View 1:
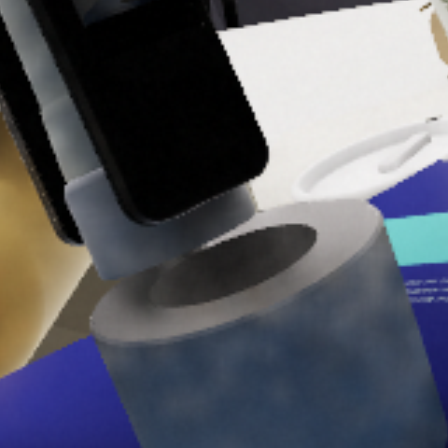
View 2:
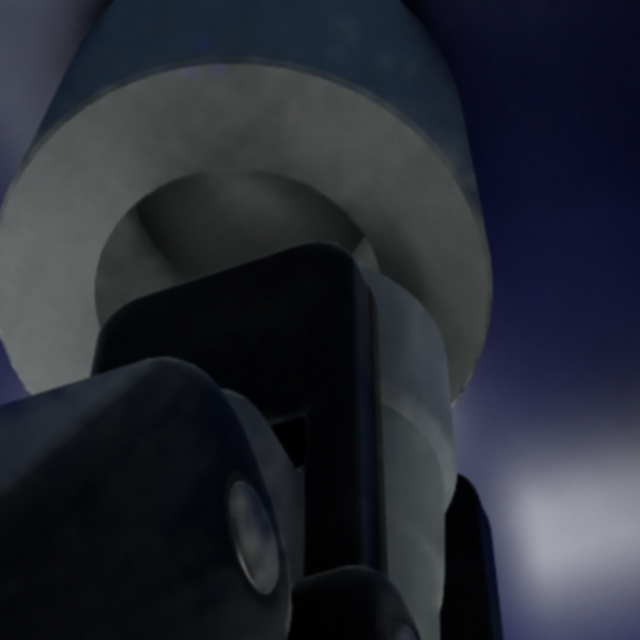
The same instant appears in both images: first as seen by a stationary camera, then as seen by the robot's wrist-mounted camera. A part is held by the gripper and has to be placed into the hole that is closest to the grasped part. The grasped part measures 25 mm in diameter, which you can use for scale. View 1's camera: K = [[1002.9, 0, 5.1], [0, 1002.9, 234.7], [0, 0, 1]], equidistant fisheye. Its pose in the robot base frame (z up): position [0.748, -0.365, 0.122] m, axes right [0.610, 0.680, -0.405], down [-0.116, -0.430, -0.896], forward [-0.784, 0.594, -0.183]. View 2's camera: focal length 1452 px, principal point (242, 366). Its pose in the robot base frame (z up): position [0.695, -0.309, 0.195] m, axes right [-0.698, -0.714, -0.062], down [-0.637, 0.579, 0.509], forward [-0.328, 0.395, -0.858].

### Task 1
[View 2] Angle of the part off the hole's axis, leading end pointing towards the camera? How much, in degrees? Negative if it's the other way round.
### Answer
10
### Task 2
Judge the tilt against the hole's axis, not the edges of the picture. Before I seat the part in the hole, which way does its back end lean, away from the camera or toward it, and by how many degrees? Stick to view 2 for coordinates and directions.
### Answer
Away from the camera, by 10 degrees.
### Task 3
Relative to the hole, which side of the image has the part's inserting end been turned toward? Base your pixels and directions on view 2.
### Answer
Left
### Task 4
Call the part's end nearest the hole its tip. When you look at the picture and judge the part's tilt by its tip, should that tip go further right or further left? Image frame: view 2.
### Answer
The tip should go further right.
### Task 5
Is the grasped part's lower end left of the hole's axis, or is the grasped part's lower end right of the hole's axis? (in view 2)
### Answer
right
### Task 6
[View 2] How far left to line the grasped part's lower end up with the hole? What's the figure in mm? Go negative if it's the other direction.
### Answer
6
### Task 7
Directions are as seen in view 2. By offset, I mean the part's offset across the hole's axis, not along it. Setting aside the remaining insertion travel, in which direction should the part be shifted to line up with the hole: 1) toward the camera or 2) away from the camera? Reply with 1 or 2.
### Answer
1
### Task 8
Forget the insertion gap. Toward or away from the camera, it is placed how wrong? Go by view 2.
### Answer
Too far away from the camera
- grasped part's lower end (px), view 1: (179, 246)
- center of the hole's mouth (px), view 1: (232, 263)
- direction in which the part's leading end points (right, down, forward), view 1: [0.41, 0.91, 0.01]
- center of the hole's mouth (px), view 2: (238, 302)
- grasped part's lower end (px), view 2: (303, 367)
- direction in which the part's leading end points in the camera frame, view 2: [0.04, -0.65, 0.76]
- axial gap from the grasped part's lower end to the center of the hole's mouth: 4 mm
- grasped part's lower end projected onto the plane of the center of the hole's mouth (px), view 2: (304, 342)
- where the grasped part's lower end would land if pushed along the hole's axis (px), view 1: (190, 273)
